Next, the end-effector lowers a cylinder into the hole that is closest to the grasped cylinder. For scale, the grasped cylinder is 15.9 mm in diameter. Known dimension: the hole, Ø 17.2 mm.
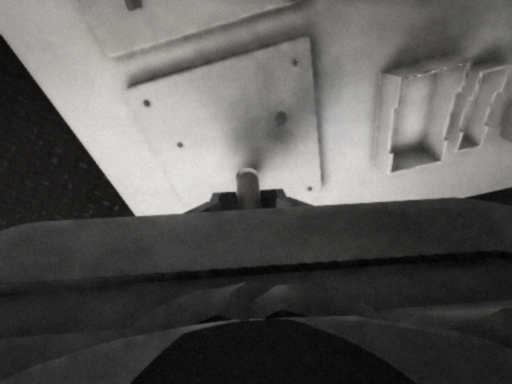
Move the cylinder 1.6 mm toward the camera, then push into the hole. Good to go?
Not yet. That move goes the wrong way. Tilt the cylinder's tail end 2° toward the camera, pivoting on its leading end. Move the cylinder 1.6 mm away from the camera. Then guide it straight in.

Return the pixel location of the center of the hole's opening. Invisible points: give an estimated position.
(247, 178)

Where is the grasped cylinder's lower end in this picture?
(247, 180)

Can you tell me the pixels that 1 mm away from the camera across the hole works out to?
1.1

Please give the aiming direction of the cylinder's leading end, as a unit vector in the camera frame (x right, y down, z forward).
[-0.06, -0.60, 0.80]

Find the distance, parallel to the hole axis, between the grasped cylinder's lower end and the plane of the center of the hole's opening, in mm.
6.7 mm

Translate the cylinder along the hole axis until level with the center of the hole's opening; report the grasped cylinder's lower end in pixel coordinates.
(247, 176)

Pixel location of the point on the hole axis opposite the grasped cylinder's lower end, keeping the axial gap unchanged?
(247, 182)

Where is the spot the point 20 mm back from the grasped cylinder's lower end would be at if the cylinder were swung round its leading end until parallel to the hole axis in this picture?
(249, 197)
